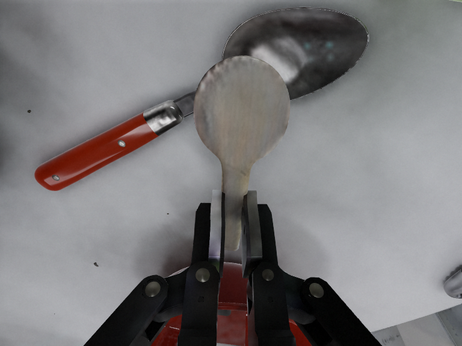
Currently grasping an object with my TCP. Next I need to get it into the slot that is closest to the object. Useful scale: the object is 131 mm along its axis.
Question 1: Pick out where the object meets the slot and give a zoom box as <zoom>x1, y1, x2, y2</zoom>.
<zoom>120, 136, 330, 346</zoom>
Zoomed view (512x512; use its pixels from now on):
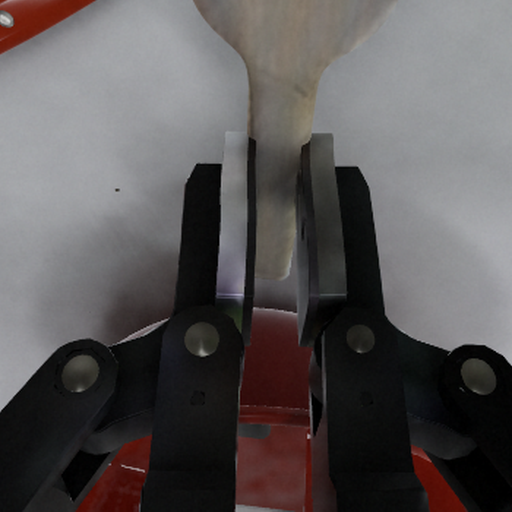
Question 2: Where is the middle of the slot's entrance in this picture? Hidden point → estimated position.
[248, 426]
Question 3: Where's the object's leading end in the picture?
[264, 271]
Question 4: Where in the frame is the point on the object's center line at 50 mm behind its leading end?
[274, 170]
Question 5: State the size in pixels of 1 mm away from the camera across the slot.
3.1
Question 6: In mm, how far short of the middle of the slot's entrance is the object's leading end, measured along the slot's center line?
69 mm
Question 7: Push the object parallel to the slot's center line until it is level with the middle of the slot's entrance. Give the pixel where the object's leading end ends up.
[251, 399]
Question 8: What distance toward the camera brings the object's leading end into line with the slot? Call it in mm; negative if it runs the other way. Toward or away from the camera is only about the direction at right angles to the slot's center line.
9
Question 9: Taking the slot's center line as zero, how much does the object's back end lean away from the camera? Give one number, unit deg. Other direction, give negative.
-13
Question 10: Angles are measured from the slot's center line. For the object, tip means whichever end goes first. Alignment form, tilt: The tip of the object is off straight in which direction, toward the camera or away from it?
The tip is off straight by 13° away from the camera.
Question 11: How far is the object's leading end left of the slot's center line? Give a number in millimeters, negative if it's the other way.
0
